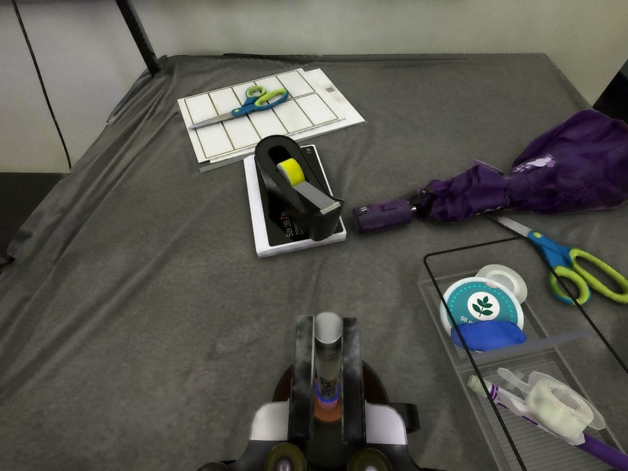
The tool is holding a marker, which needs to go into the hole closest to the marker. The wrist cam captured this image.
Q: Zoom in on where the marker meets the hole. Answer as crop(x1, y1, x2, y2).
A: crop(290, 340, 390, 440)
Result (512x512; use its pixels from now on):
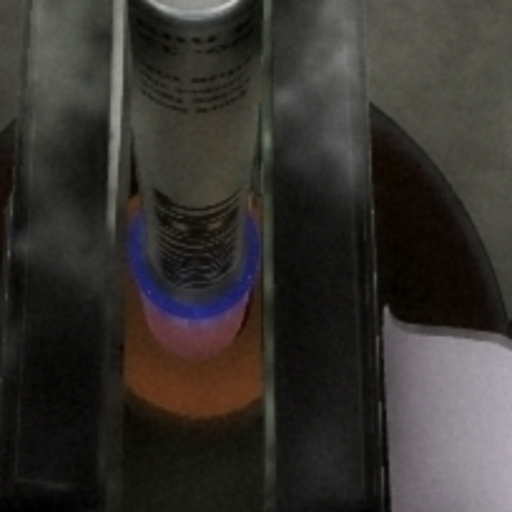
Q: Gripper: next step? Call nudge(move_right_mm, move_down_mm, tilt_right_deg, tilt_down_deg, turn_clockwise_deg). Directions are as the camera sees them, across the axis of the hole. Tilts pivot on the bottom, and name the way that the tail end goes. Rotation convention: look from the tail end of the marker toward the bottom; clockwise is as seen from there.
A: nudge(0.6, -2.0, 0, 0, 0)
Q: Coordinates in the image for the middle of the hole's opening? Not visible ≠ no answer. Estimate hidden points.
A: (197, 290)
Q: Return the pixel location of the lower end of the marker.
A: (194, 303)
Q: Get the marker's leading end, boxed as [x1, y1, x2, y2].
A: [144, 248, 244, 360]
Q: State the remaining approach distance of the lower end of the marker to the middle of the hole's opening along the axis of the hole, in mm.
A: Unclear when looking along the axis: about 0 to 17 mm. A look from the side would settle it.
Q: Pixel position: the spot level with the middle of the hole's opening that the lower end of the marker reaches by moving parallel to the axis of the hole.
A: (194, 305)
